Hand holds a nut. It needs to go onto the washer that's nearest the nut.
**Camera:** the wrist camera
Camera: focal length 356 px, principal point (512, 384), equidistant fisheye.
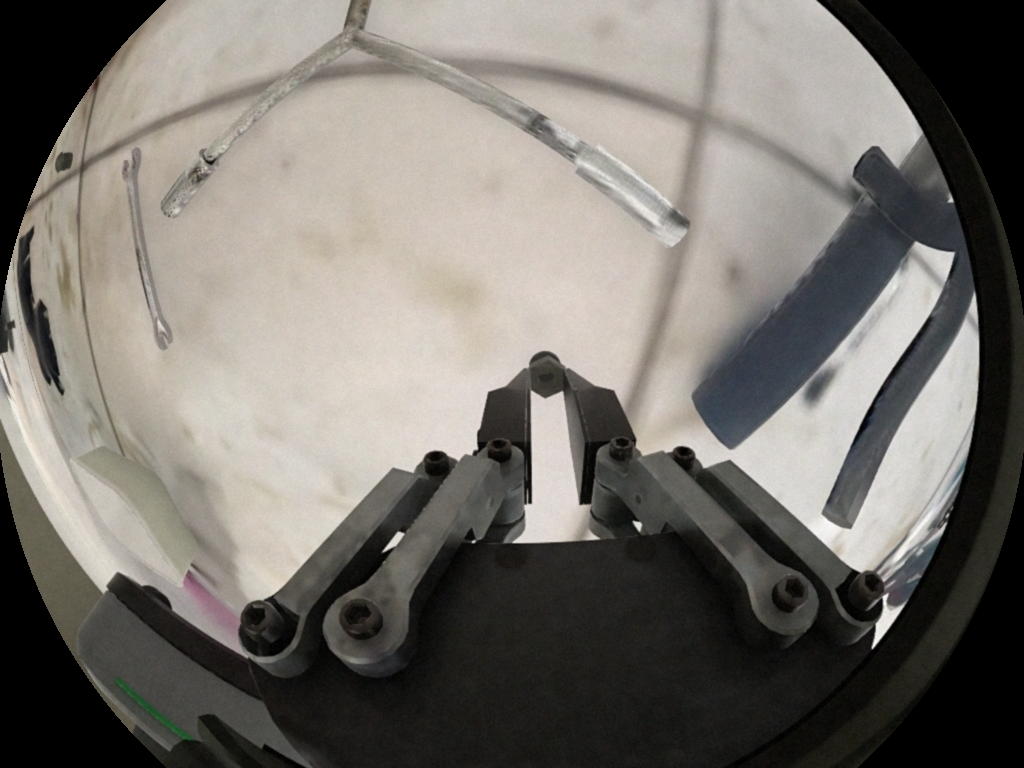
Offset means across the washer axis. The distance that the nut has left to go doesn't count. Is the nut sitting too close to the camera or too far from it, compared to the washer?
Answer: Too far
